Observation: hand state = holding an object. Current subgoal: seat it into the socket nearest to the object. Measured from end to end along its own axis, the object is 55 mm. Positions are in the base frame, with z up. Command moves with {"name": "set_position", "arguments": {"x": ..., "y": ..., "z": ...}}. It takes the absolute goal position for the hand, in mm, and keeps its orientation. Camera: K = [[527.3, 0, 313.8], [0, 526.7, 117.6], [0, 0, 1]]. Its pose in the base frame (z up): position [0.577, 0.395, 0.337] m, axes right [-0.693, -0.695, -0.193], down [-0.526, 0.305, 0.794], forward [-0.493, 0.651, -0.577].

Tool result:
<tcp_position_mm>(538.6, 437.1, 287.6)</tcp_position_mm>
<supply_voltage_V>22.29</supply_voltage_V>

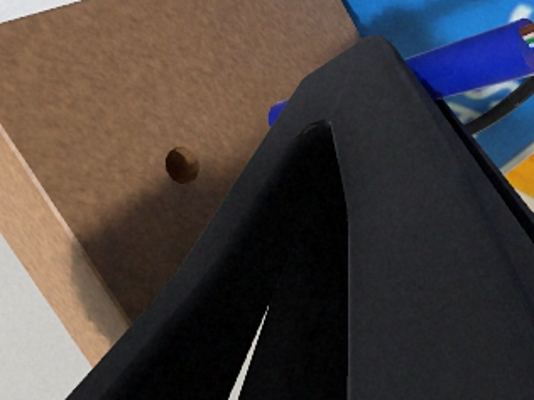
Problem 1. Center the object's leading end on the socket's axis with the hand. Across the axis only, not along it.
{"name": "set_position", "arguments": {"x": 537.5, "y": 437.1, "z": 285.9}}
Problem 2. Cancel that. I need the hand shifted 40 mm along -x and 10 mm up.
{"name": "set_position", "arguments": {"x": 498.6, "y": 437.1, "z": 297.6}}
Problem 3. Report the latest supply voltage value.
22.29 V
